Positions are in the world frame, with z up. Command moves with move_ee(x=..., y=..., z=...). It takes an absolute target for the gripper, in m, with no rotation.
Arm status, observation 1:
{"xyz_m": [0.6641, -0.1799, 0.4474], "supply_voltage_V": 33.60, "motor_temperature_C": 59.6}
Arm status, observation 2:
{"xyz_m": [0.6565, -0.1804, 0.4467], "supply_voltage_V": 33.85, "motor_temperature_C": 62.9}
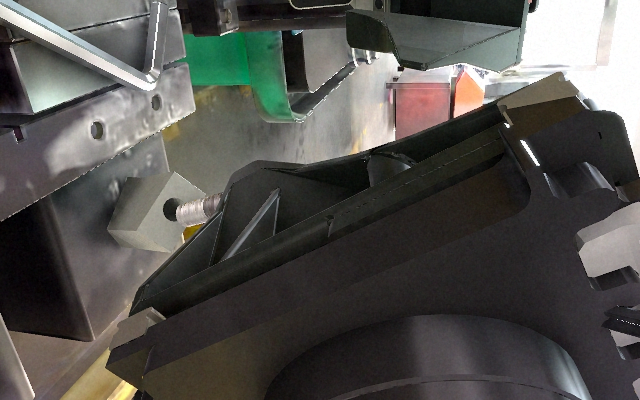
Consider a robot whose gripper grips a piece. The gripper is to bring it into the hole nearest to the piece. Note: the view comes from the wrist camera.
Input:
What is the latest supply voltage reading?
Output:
33.85 V
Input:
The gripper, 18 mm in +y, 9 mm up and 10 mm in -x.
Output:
move_ee(x=0.6465, y=-0.1624, z=0.4557)
